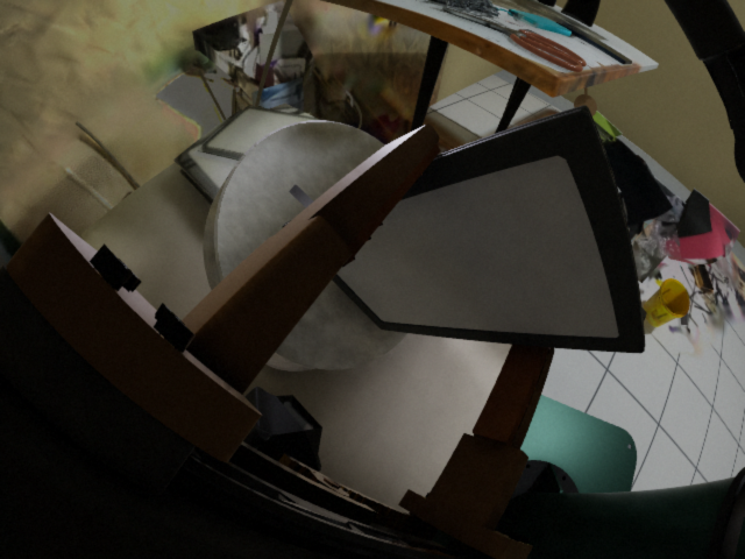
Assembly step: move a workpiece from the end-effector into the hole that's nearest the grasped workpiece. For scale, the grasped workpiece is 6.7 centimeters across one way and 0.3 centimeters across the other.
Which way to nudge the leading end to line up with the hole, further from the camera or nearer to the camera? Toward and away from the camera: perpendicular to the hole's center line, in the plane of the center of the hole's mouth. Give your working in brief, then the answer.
Leading end at (336, 280), hole at (345, 239)
Gap along the axis ≈ 5.0 mm
Pushed straight in, it lands at (330, 280)
Its miss has a component of 22.2 px nearer to the camera
Scale that way ≈ 1.88 px/mm
Offset = 22.2 / 1.88 = 11.8 mm
Answer: further

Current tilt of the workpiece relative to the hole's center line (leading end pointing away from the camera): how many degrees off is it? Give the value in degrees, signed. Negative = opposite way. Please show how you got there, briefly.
Leading end at (336, 280)
50 mm back along its center line: (418, 275)
If it were straight, that would be at (416, 274)
The difference has a component of 1.4 px further from the camera
At about 2.3 px/mm, that's 1.4 / 2.3 = 0.6 mm
Its rear end leans asin(0.6 / 50) = 1° that way, so its leading end points nearer to the camera
Answer: -1

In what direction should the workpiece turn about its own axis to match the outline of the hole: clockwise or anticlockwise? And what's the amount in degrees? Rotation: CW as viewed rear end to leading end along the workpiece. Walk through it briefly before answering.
Across its leading end, its midline runs from (283, 224) to (382, 327)
Matched to the hole, that would run from (279, 229) to (384, 323)
So it's rolled about 4° clockwise
Answer: 4 degrees anticlockwise

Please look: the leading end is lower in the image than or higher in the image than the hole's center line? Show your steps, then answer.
Leading end at (336, 280), hole at (345, 239)
Gap along the axis ≈ 5.0 mm
Pushed straight in, it lands at (330, 280)
Its miss has a component of 38.3 px toward the bottom of the picture
Scale that way ≈ 2.2 px/mm
Offset = 38.3 / 2.2 = 17.4 mm
Answer: lower

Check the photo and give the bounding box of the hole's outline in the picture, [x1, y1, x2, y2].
[288, 183, 394, 288]

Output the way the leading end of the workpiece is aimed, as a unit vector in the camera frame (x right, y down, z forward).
[-0.60, 0.04, 0.80]

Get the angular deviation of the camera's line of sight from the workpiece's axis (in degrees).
31
